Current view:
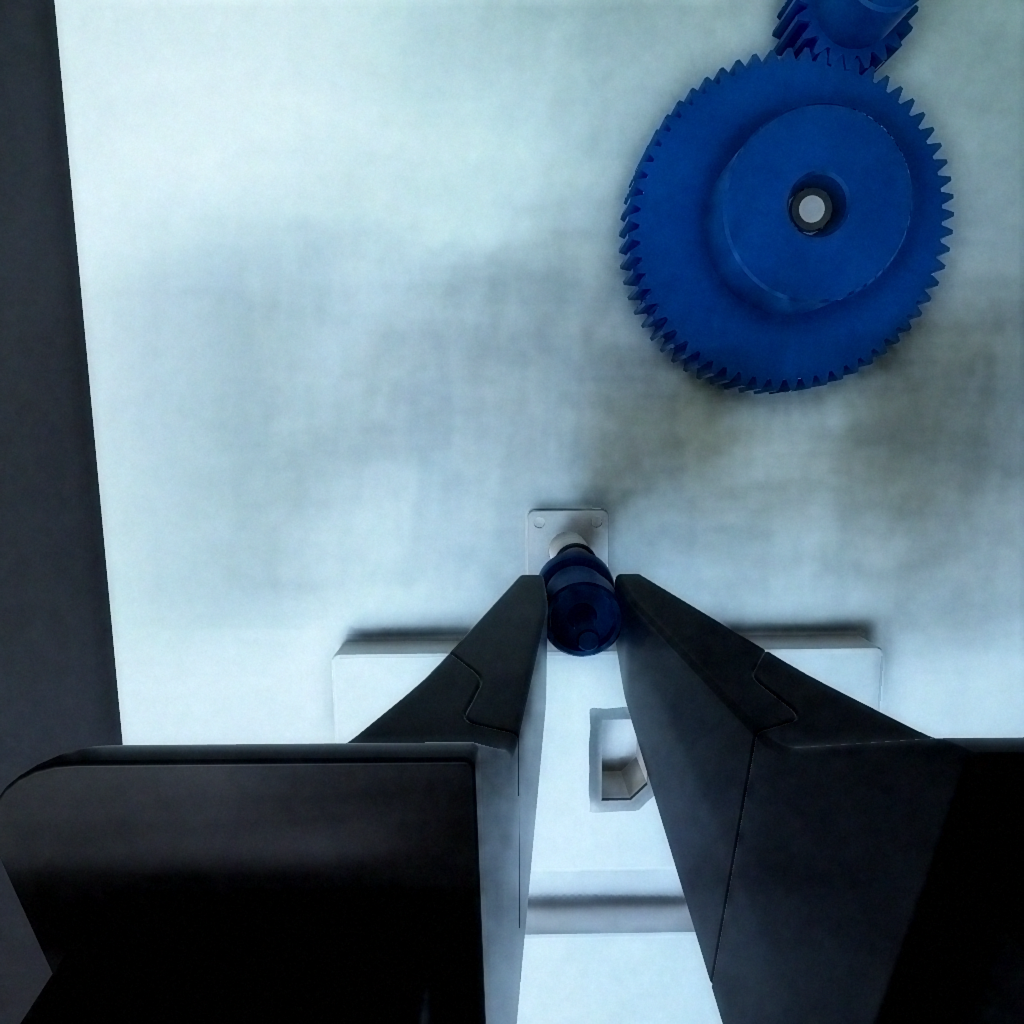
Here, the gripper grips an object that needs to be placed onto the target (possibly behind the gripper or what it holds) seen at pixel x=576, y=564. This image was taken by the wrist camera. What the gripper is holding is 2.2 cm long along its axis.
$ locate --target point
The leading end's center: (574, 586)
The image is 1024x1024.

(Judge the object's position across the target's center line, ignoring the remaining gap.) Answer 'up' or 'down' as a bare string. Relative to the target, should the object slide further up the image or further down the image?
up

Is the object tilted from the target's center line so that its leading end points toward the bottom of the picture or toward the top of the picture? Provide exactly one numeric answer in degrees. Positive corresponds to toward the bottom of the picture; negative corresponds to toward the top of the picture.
-8

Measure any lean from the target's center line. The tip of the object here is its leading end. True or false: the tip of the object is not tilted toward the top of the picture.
False
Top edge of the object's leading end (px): (575, 549)
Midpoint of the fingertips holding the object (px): (570, 602)
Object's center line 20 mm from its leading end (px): (586, 634)
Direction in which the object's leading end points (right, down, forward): [0.00, -0.26, 0.97]

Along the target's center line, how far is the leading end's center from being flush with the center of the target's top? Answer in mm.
Unclear when looking along the axis: roughly 0 to 13 mm. A side view would settle it.
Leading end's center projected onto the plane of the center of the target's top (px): (573, 584)
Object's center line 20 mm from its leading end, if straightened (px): (588, 617)
